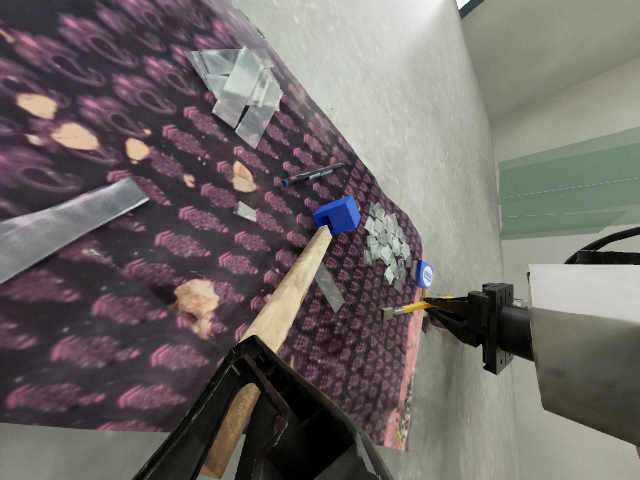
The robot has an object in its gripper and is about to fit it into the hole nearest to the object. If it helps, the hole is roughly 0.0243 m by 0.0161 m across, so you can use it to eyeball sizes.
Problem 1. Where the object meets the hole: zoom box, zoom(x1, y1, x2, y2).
zoom(290, 180, 390, 280)
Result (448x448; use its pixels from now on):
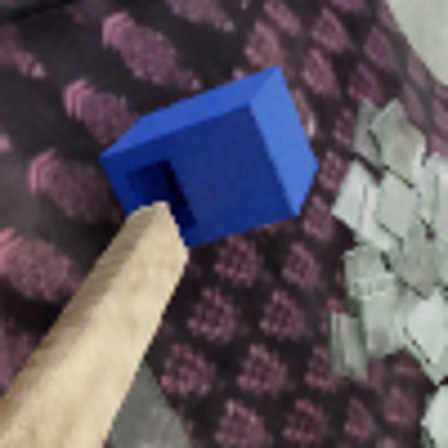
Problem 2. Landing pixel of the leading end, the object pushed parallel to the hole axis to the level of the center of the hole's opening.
[178, 210]
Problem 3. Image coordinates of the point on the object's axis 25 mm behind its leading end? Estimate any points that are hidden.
[142, 267]
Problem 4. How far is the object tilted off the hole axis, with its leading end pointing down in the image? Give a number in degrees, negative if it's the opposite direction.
5
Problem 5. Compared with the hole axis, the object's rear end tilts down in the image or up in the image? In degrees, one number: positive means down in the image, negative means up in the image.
-5
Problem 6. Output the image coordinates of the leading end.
[160, 234]
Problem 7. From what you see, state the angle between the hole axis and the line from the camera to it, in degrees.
29
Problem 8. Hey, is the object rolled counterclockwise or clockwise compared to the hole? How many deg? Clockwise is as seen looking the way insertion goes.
2° clockwise
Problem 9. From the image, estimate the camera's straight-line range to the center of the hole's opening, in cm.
26.6 cm
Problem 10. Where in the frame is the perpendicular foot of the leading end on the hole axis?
[142, 223]
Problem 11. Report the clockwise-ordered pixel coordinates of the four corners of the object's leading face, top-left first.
[132, 211], [165, 200], [189, 257], [156, 267]
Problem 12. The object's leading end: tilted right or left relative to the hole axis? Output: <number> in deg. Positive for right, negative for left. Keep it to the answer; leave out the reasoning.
-6
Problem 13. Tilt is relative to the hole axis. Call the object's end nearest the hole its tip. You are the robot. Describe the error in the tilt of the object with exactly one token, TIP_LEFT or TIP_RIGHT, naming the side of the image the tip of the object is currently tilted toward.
TIP_LEFT
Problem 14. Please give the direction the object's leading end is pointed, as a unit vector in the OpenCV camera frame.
[0.23, -0.39, 0.89]
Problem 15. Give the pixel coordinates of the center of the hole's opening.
[161, 199]
